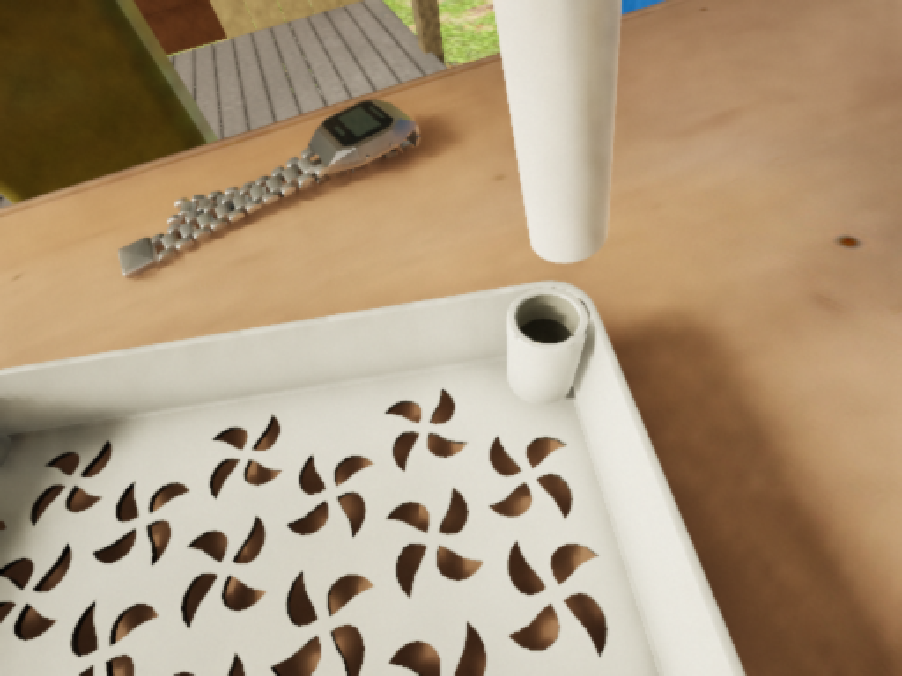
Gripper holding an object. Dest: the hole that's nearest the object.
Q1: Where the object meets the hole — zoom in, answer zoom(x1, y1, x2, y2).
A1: zoom(342, 0, 902, 560)
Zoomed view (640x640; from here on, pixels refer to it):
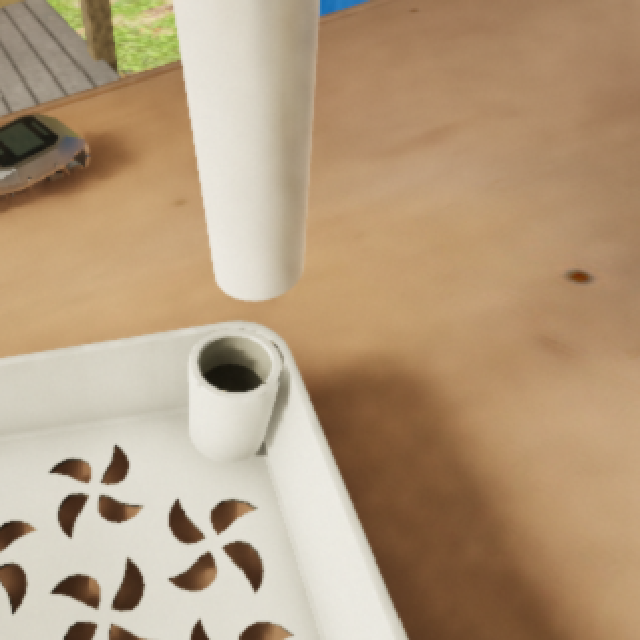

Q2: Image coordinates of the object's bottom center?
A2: [258, 270]

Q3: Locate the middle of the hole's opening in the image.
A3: [235, 362]

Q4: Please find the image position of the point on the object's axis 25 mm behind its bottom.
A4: [249, 87]

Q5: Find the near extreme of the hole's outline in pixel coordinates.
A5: [230, 391]

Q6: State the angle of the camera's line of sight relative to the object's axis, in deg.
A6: 45°

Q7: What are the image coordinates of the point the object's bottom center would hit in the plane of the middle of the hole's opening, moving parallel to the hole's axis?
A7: [245, 351]

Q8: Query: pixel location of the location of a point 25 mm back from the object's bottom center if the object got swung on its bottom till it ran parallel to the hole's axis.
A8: [289, 77]

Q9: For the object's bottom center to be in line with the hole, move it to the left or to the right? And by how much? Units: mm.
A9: Left, 1.4 mm

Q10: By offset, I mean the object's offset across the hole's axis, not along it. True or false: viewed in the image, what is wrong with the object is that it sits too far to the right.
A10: True

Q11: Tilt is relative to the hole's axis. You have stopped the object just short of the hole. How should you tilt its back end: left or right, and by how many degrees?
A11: Right, 8°

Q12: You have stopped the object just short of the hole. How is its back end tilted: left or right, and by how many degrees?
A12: Left, 8°

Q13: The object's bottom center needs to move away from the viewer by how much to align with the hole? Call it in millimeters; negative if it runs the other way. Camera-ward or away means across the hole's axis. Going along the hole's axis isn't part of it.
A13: -2.7

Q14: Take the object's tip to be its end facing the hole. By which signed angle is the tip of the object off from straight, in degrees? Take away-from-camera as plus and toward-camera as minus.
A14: +3°

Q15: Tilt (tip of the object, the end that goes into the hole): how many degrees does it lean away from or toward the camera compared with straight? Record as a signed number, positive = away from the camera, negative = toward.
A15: 3°
